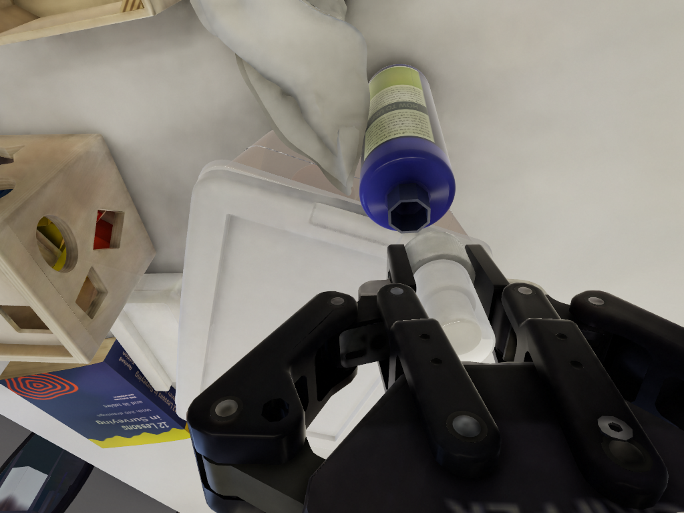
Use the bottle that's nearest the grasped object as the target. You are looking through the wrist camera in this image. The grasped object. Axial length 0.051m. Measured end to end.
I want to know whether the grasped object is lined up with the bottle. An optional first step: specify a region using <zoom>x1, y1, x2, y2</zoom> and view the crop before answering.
<zoom>310, 160, 580, 430</zoom>
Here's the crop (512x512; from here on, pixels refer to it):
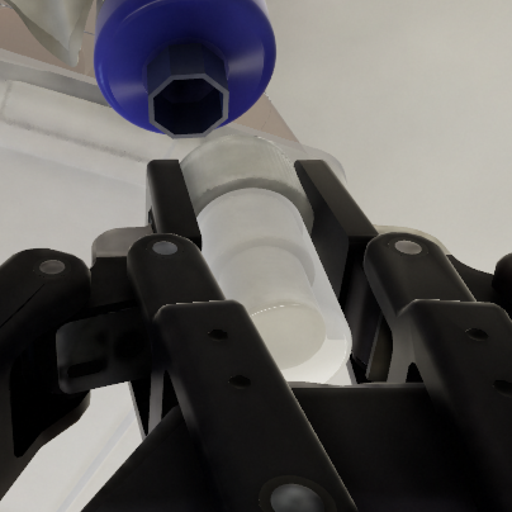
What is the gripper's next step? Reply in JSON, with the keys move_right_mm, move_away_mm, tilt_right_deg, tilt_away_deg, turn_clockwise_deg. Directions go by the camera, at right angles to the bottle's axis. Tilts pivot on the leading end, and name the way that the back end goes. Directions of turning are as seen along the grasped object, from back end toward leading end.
{"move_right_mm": -7.6, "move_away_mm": 3.9, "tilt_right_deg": -4, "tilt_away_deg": 11, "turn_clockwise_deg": 0}
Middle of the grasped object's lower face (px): [232, 190]
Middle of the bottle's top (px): [188, 107]
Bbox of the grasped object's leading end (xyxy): [169, 134, 296, 242]
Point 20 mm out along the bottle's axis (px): [193, 157]
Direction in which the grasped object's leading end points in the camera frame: [0.02, -0.51, 0.86]
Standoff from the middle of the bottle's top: 37 mm
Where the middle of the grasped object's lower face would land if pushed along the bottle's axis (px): [216, 91]
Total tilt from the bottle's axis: 12°
